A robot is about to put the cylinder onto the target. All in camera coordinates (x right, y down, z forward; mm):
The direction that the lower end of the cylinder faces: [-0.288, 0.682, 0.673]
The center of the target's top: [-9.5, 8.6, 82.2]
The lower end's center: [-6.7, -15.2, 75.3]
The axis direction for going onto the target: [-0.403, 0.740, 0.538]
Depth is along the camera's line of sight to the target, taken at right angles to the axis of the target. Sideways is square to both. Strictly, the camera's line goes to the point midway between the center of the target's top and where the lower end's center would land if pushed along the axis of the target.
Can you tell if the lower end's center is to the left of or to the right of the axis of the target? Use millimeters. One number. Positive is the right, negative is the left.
-8.0

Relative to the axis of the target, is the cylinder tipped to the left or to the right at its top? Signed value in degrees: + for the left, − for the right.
5

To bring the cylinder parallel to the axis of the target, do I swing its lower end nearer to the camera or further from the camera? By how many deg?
Nearer, 9 degrees

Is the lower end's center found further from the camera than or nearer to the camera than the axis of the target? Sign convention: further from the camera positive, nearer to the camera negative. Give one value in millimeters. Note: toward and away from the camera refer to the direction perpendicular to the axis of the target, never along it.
7.3
